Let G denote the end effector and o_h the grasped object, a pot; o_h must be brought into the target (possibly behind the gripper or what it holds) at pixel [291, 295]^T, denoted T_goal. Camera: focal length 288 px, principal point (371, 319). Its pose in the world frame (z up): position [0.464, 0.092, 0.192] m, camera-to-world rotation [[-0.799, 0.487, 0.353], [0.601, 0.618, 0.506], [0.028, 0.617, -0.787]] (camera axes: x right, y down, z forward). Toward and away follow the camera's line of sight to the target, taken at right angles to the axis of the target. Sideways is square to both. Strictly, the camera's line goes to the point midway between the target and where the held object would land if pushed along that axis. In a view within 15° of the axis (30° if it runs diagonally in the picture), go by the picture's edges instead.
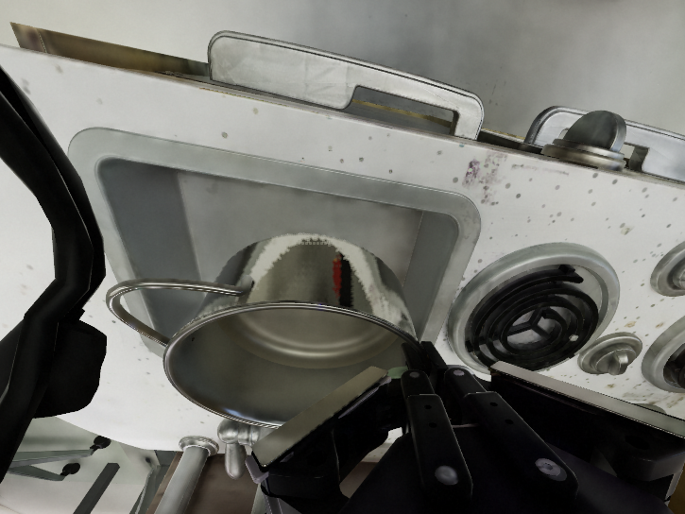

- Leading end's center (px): (315, 303)
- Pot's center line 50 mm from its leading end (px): (308, 368)
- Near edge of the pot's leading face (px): (338, 240)
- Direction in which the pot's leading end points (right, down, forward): [-0.05, -0.76, 0.64]
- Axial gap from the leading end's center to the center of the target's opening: 31.2 mm
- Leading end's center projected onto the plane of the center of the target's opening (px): (320, 279)
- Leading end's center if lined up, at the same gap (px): (283, 320)

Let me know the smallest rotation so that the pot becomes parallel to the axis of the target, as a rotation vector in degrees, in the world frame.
[10, -6, 0]

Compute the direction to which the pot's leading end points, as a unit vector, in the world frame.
[-0.11, -0.18, -0.98]

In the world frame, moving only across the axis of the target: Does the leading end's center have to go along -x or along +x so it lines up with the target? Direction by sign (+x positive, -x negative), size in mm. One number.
27.5

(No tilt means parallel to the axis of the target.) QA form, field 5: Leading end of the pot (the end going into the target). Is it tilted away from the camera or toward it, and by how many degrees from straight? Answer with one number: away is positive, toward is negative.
-11°

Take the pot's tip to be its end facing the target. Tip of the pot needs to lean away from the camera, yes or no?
Yes

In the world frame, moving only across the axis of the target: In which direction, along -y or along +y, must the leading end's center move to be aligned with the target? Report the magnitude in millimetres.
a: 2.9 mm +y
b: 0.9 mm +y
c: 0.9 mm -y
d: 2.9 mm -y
d

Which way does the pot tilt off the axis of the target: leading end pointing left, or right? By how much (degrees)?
Left, 5°

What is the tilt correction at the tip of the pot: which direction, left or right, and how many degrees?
Right, 5°

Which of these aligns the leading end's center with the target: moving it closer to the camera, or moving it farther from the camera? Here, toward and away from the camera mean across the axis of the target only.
Farther

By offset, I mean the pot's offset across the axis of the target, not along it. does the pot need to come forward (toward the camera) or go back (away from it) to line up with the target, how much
back, 21.7 mm
